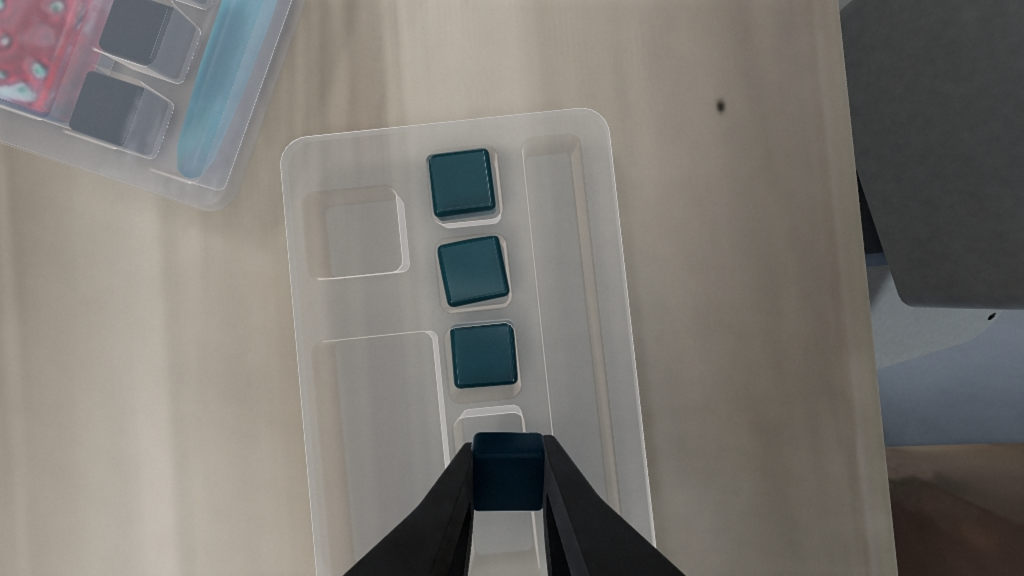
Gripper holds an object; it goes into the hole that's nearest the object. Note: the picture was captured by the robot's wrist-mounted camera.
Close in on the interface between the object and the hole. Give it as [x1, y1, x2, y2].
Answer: [420, 340, 610, 530]
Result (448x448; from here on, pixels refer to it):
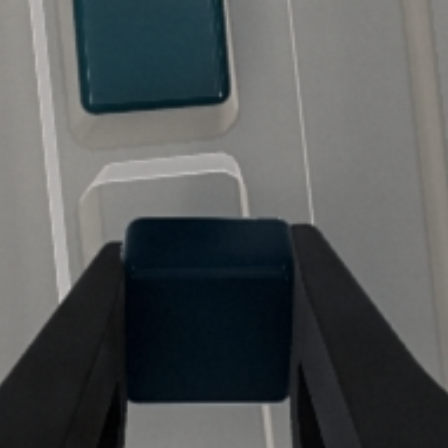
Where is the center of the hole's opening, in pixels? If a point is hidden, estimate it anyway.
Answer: (168, 267)
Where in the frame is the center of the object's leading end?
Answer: (207, 279)
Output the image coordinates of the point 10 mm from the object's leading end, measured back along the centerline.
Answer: (208, 342)
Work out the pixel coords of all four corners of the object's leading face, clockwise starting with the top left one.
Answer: (125, 209), (292, 210), (285, 345), (126, 344)
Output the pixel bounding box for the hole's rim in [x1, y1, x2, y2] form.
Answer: [74, 168, 263, 366]
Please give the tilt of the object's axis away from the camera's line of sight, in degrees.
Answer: 41°
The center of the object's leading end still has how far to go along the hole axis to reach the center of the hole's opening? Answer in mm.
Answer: 4.0 mm
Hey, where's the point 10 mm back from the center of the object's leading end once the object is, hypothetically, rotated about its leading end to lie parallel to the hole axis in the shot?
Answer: (206, 317)
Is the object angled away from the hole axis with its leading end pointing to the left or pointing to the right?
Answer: Left
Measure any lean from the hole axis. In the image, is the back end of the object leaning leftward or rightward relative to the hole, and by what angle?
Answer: Rightward, 3°
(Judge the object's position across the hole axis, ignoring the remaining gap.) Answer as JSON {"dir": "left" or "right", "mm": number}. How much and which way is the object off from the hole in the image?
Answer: {"dir": "right", "mm": 5.1}
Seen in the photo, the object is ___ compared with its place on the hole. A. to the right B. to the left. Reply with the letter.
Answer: A
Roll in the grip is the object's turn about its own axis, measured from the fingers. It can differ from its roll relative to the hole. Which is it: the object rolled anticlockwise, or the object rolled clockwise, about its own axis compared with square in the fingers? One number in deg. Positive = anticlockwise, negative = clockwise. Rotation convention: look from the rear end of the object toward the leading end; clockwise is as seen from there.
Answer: -1
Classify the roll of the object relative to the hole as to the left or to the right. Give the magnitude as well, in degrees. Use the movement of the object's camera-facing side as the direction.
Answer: Right, 7°
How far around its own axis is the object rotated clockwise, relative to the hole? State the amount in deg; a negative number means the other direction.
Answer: 7
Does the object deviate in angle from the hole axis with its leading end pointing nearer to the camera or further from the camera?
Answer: Nearer
